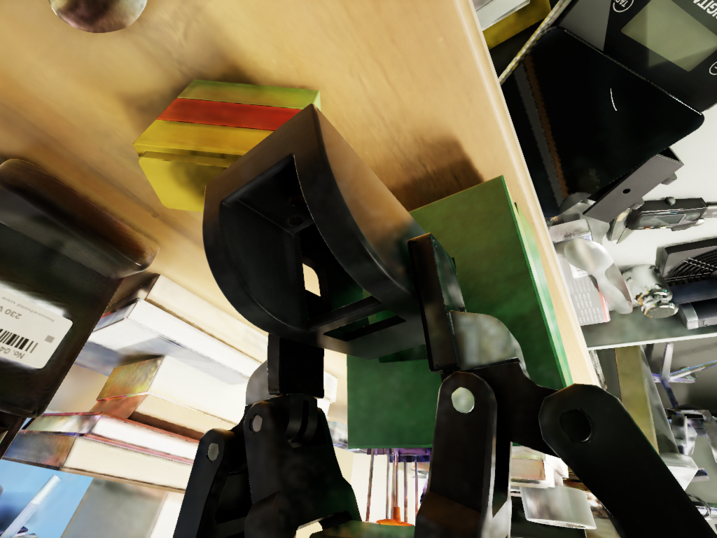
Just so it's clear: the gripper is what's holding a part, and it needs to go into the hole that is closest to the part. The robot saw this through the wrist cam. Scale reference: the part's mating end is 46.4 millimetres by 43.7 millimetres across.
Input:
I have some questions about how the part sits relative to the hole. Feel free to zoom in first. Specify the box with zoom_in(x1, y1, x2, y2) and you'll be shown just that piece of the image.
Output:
zoom_in(140, 120, 540, 520)
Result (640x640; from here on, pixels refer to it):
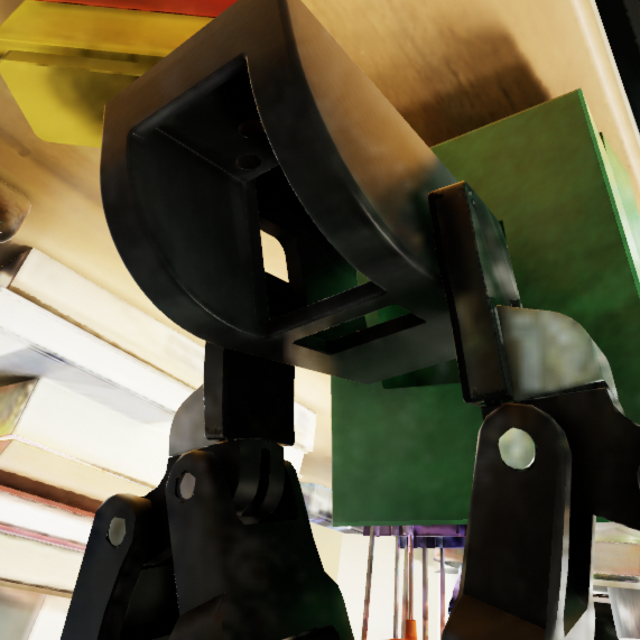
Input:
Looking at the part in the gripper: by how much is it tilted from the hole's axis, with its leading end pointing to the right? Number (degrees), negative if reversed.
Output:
-1
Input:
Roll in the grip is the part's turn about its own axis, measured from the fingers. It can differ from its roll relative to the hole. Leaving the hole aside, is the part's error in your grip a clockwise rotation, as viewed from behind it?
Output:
No
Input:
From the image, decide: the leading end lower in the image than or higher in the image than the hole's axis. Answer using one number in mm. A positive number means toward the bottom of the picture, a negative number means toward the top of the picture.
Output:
-0.2
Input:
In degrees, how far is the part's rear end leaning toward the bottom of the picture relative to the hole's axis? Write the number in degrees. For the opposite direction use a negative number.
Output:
0
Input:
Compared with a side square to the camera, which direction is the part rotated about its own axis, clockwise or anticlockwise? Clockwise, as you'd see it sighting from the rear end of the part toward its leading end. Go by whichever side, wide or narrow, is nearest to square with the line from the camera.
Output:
clockwise
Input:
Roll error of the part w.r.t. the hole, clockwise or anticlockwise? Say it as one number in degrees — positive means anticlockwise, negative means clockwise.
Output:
10
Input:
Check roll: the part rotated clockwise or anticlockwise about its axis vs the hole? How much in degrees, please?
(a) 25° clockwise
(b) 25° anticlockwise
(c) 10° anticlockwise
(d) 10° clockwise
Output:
c
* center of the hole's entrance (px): (442,308)
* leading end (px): (417,289)
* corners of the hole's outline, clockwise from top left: (374,256), (502,217), (531,375), (382,398)
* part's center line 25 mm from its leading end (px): (370,257)
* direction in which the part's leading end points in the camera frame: [0.54, 0.38, 0.75]
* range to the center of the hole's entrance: 16.2 cm
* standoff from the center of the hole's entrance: 17.7 mm
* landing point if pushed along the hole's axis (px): (444,307)
